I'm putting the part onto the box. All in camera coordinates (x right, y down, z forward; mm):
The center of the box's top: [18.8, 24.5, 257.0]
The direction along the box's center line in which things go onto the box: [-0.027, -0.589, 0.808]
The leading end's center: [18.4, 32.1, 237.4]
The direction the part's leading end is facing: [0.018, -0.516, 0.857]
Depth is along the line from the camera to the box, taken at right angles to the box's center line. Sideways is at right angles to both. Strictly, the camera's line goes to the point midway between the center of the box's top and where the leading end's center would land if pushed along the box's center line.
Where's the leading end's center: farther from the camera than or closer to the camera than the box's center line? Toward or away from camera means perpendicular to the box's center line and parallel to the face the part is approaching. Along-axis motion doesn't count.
closer

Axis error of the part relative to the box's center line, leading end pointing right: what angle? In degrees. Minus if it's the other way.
1.9

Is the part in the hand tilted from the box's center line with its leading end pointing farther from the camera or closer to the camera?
farther
